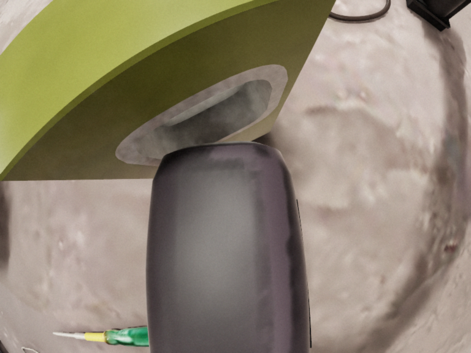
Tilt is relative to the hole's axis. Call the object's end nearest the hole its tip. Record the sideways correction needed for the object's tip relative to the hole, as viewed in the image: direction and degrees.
Left, 24°
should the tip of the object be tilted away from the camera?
no
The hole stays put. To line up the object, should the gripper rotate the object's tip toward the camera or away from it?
Rotate the tip 12° toward the camera.
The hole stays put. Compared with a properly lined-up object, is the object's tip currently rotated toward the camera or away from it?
The tip is rotated 12° away from the camera.
